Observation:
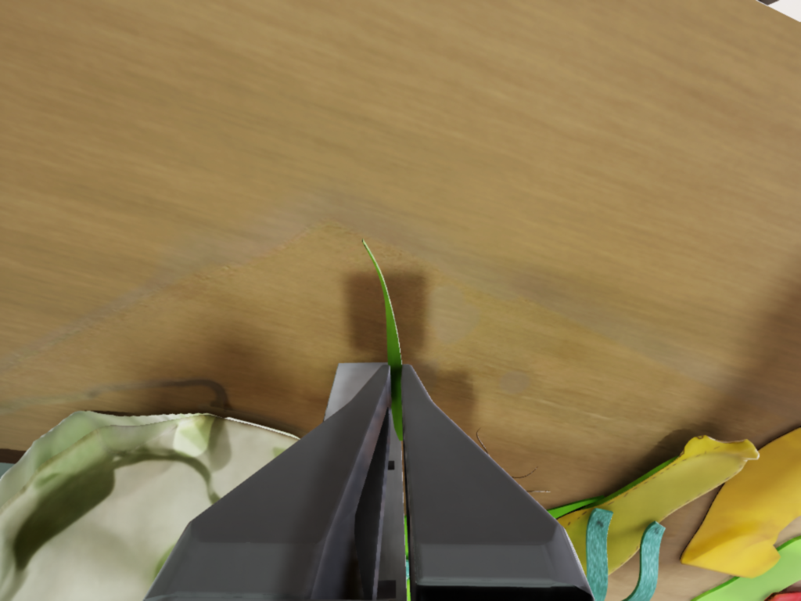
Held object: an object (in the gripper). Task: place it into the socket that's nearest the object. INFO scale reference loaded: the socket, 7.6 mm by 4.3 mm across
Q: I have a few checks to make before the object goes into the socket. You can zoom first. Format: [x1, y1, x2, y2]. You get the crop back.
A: [340, 350, 480, 490]
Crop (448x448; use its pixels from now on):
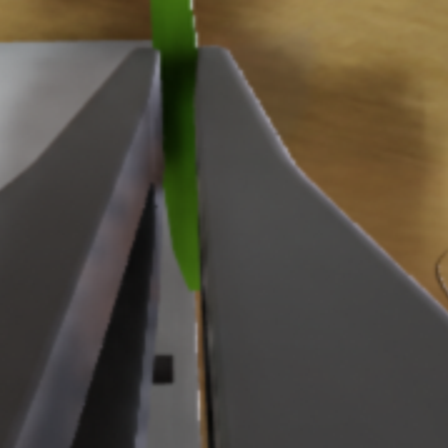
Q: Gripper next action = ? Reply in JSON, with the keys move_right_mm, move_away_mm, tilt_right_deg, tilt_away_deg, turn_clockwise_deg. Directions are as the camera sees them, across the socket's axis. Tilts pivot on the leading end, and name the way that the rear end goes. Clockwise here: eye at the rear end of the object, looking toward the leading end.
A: {"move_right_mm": -6.9, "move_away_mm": -2.1, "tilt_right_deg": 5, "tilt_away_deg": 1, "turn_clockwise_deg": -1}
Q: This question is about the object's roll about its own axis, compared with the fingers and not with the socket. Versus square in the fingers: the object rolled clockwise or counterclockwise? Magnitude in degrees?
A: 2° counterclockwise
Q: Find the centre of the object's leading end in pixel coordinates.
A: (197, 284)
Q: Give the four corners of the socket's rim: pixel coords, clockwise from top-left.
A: (115, 355), (173, 354), (173, 383), (113, 385)
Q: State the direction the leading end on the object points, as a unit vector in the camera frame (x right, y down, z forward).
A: [0.09, 0.91, 0.41]
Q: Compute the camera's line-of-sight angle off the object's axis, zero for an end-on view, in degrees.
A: 42
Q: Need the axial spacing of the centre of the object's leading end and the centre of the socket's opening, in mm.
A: 12
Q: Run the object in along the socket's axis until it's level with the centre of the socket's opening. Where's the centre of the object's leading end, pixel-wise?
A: (197, 354)
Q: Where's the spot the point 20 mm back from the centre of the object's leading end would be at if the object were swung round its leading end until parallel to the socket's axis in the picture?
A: (198, 159)
